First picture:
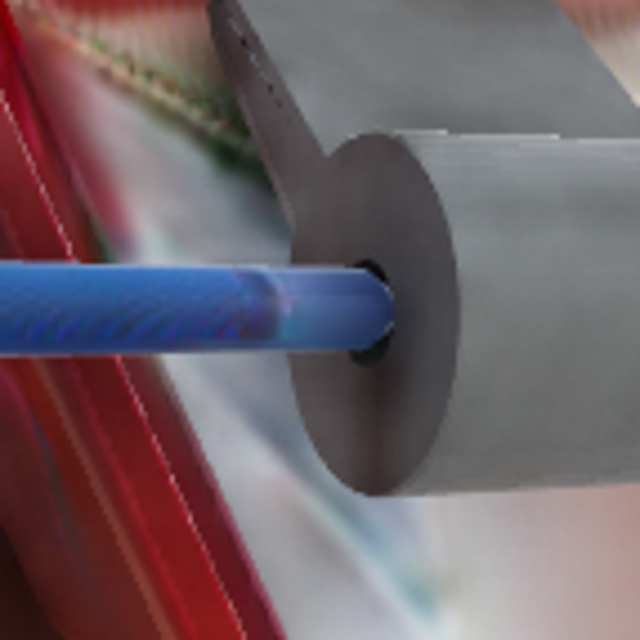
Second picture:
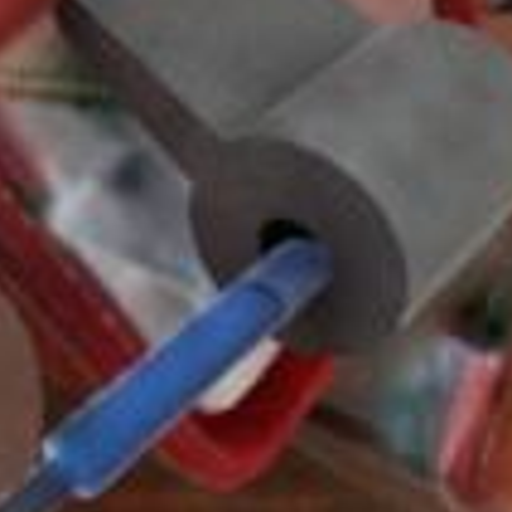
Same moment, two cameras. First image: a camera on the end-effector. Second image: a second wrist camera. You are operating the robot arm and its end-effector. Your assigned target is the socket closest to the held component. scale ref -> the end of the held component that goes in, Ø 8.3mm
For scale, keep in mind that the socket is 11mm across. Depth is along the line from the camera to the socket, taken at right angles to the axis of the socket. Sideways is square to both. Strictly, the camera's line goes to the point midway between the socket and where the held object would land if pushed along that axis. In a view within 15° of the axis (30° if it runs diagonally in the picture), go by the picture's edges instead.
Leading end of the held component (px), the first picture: (382, 309)
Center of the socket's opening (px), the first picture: (366, 313)
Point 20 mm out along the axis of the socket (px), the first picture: (182, 313)
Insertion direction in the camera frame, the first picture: [0.90, 0.04, 0.43]
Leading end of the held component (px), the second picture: (313, 255)
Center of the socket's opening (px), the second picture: (290, 250)
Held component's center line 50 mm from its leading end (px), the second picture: (88, 451)
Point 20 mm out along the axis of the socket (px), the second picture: (212, 320)
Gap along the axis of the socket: 0.4 mm
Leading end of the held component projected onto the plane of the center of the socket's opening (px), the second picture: (315, 253)
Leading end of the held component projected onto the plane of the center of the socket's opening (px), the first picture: (386, 309)

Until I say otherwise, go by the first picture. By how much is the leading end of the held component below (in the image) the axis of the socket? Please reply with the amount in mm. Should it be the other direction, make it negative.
-0.5

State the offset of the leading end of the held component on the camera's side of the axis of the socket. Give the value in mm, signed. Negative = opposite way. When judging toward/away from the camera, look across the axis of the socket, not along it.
4.0

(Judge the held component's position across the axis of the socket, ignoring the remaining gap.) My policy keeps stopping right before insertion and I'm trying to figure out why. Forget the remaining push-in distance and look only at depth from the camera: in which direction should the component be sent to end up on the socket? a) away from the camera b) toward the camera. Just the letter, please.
a
